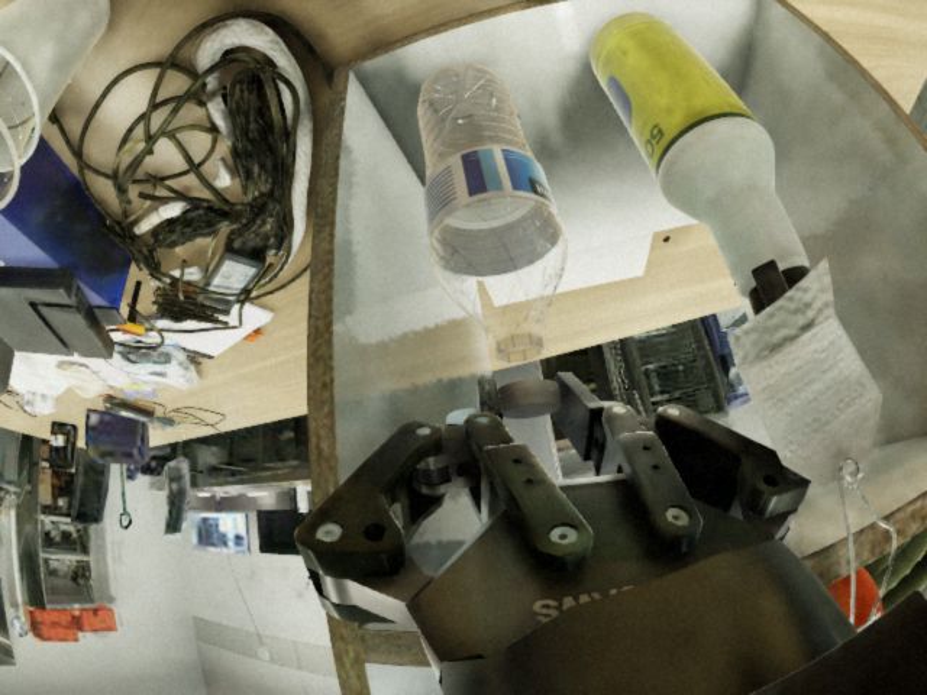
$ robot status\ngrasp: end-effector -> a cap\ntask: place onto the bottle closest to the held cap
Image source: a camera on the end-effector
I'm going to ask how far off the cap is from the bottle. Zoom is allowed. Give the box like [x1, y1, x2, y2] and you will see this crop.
[460, 330, 610, 480]
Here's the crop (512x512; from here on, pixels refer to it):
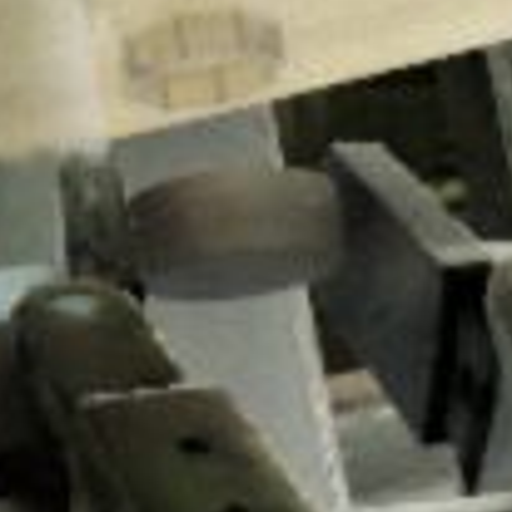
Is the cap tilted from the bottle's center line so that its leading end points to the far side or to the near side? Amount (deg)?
2° to the far side
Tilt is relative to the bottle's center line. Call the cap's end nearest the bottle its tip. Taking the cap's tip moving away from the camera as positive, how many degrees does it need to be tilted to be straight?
-2°
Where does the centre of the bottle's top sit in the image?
(204, 84)
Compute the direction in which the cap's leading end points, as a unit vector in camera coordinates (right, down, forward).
[-0.07, -0.92, 0.40]
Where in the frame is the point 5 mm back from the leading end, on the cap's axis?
(231, 241)
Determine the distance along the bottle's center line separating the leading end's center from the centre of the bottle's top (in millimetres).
15.5
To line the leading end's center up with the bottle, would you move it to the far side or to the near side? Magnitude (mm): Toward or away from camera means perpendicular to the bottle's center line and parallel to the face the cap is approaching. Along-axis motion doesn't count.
0.4 mm to the far side
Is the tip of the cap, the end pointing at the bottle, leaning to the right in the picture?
Yes
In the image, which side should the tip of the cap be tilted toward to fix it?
Left
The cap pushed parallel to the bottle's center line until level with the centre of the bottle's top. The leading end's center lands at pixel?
(203, 83)
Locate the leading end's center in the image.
(227, 201)
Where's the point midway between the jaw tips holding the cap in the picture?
(217, 217)
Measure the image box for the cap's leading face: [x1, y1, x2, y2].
[118, 165, 336, 233]
